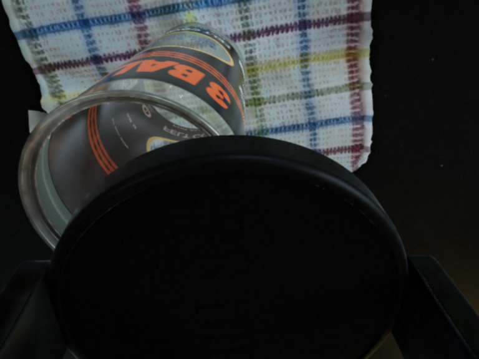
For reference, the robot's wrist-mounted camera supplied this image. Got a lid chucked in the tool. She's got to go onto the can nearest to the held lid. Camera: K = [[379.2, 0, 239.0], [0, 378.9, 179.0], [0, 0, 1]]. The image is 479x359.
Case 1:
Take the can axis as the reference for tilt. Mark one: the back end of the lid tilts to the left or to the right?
right
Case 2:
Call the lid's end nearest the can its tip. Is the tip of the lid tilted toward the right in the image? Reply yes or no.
no
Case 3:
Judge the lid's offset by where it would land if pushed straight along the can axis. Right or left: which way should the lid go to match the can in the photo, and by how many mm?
Left, 31 mm
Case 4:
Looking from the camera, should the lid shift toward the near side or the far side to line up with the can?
Far side
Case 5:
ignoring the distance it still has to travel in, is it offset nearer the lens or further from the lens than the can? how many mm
nearer the lens, 9 mm
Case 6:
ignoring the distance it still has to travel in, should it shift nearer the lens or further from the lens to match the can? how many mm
further from the lens, 9 mm
